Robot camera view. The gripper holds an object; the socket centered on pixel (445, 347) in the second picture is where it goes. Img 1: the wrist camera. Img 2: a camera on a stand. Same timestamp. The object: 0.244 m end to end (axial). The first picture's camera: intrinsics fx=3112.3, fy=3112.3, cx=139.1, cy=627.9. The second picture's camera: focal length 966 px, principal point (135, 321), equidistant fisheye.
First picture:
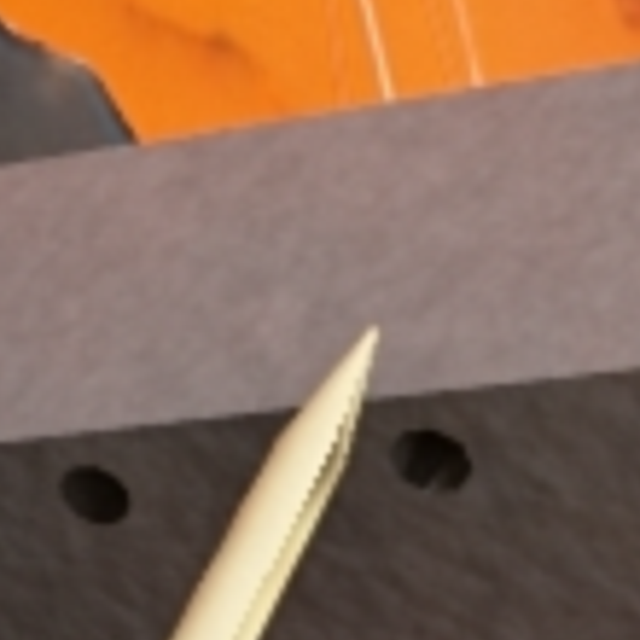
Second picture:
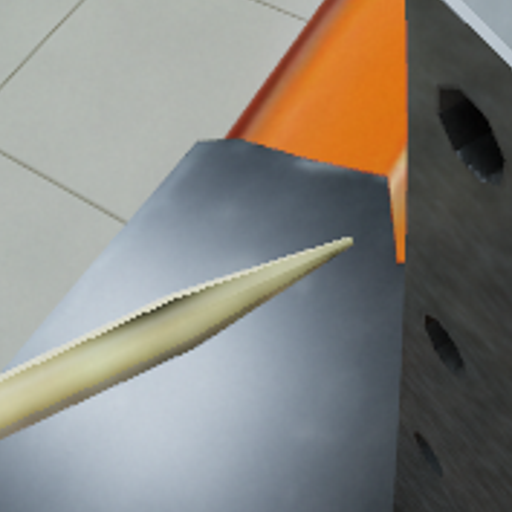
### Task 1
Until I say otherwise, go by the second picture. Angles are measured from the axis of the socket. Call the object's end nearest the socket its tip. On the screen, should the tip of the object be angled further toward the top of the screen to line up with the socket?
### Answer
Yes
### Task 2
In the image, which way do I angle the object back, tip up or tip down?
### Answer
Tip up
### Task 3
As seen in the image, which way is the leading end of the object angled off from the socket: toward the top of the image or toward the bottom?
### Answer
bottom
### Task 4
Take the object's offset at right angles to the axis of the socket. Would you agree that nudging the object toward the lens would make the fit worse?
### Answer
No
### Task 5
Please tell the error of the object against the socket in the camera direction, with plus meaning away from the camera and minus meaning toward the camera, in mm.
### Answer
+4.6 mm
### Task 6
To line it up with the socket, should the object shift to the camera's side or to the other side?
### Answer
the camera's side
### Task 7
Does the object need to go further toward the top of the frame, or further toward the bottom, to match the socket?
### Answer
Further toward the bottom
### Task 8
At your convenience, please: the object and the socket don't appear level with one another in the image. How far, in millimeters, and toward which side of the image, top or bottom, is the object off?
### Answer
Toward the top, 11.6 mm
